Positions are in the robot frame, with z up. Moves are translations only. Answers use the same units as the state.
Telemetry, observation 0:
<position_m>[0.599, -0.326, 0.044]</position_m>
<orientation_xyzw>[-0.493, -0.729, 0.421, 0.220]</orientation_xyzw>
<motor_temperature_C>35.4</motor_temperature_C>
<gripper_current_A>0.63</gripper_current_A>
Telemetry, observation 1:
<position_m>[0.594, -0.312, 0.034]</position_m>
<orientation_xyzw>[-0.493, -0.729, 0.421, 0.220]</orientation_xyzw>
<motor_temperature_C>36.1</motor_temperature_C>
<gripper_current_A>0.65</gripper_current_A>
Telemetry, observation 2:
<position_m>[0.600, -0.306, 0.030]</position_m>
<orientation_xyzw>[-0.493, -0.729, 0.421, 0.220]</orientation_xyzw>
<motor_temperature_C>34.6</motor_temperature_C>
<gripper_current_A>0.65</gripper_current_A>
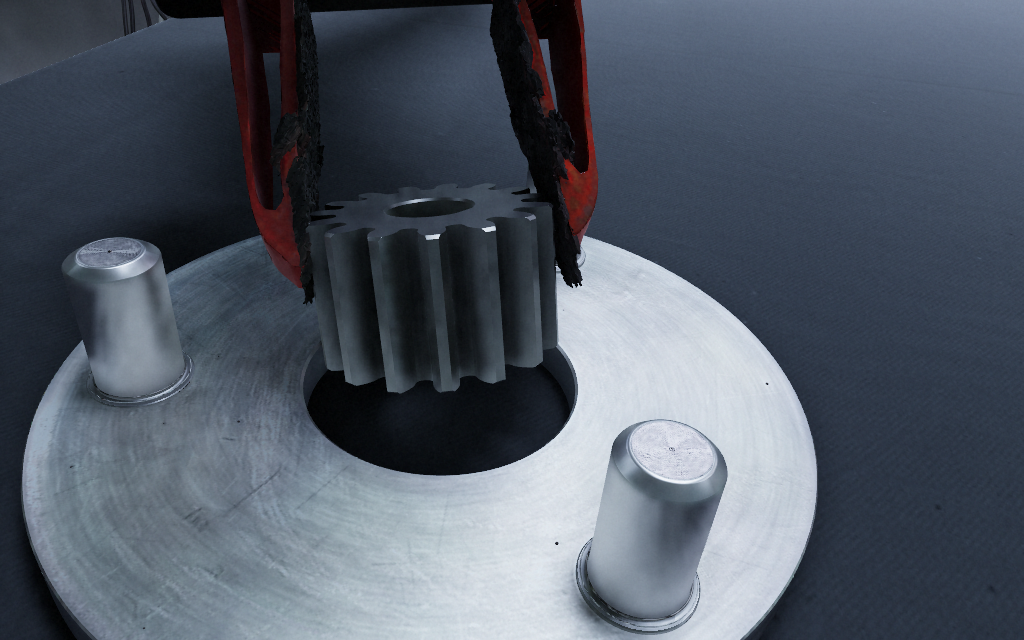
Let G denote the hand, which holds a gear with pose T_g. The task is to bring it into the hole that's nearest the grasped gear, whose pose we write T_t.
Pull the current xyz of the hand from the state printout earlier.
[0.600, -0.306, 0.030]
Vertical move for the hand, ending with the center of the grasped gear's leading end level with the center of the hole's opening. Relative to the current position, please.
[0.000, 0.000, -0.008]
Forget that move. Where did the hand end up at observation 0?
[0.599, -0.326, 0.044]
